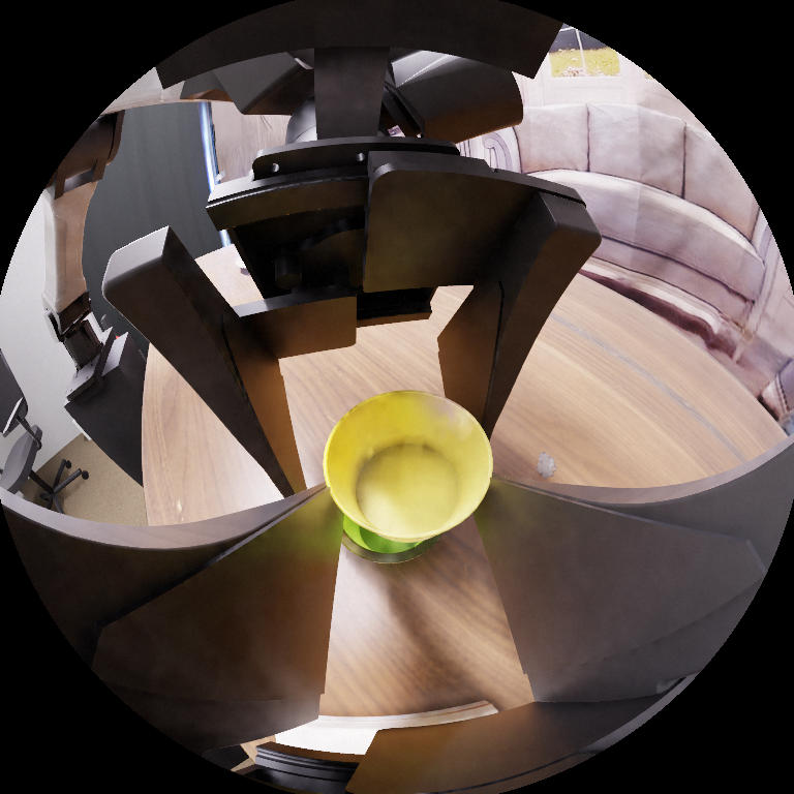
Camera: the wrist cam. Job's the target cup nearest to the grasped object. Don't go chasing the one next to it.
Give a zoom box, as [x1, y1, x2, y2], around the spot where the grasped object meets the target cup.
[220, 360, 480, 620]
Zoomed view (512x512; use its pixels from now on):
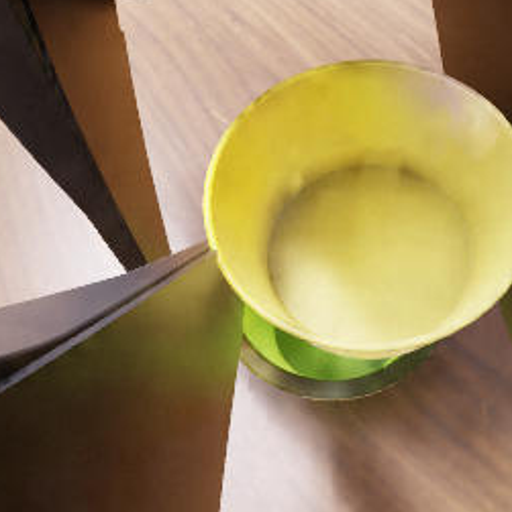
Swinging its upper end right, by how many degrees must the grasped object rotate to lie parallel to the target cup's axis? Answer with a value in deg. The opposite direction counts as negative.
1
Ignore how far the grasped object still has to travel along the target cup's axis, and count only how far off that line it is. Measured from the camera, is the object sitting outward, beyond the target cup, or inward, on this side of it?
Inward
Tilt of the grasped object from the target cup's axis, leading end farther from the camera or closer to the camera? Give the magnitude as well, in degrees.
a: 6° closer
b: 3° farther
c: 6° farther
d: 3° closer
b
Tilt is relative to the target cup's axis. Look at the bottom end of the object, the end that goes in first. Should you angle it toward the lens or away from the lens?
toward
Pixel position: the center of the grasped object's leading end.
[369, 253]
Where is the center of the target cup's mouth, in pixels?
[332, 281]
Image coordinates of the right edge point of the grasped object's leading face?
[478, 246]
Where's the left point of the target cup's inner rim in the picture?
[231, 282]
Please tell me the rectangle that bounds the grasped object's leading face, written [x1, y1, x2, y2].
[260, 161, 478, 360]
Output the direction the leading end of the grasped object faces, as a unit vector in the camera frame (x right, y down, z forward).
[0.02, 0.66, 0.75]
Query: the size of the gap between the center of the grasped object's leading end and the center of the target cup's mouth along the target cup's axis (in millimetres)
22.3 mm
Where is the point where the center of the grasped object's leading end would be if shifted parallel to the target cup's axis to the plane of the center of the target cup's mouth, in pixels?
[367, 294]
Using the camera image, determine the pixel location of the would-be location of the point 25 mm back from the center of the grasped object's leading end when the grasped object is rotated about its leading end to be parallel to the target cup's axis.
[372, 186]
